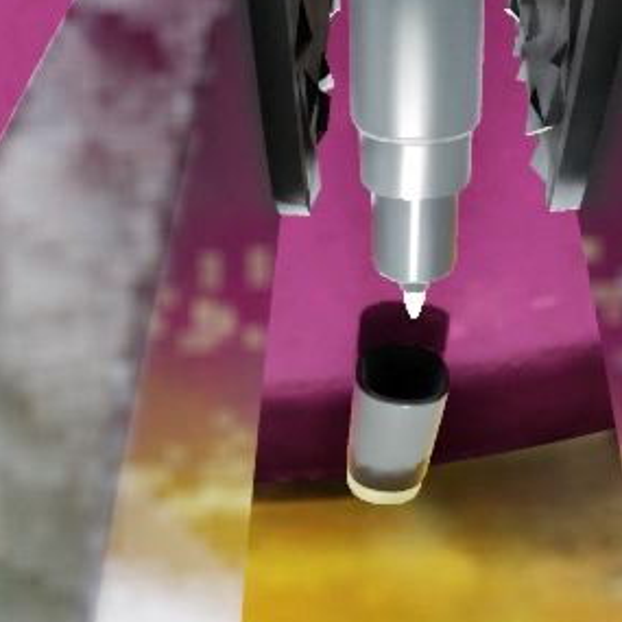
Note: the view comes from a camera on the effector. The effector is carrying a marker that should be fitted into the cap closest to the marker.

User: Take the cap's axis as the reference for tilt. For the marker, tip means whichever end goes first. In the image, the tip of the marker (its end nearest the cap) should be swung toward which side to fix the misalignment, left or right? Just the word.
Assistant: left
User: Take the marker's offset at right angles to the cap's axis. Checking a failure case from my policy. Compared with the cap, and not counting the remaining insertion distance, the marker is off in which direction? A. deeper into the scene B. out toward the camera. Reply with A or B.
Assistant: B
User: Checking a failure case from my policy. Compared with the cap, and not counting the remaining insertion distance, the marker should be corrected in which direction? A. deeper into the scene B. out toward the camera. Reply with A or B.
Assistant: A
